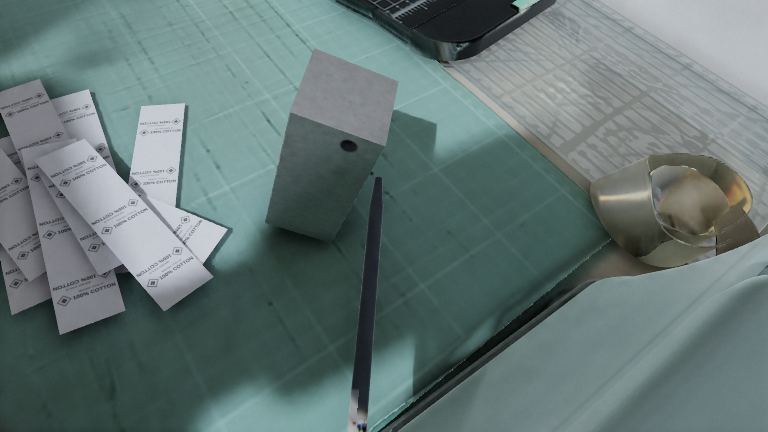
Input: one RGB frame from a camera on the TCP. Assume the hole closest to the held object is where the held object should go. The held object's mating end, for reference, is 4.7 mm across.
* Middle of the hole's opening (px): [348, 146]
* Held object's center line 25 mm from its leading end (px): [373, 243]
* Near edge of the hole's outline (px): [349, 140]
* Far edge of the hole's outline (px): [347, 151]
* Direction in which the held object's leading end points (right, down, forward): [0.06, -0.85, 0.52]
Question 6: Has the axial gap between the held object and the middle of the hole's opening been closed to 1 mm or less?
No
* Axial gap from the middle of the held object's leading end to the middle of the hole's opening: 0.82 cm
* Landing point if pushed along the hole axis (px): [382, 160]
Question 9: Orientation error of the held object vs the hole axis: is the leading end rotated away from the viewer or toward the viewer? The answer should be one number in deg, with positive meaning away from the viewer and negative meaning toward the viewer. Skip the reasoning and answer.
-1
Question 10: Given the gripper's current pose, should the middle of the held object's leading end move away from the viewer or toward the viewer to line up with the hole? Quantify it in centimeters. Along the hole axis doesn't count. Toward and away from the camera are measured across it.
Toward, 0.34 cm
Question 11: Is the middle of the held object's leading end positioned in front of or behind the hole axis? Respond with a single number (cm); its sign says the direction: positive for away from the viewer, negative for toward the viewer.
0.34
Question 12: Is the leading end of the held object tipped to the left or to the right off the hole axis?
Left
